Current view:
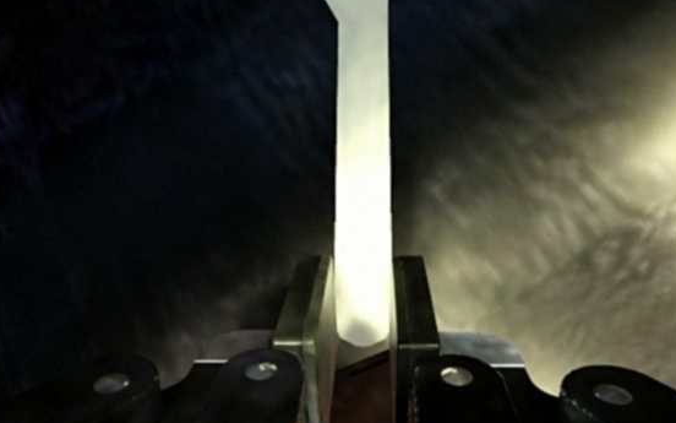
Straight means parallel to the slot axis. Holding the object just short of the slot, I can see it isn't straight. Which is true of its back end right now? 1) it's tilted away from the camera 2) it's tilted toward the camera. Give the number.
2

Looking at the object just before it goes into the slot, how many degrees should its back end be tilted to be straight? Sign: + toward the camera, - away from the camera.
-8°

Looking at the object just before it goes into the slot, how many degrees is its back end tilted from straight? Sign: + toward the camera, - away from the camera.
+8°

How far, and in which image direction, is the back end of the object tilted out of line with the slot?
22° to the right

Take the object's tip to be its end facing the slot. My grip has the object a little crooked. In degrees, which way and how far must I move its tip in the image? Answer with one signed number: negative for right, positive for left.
-22°
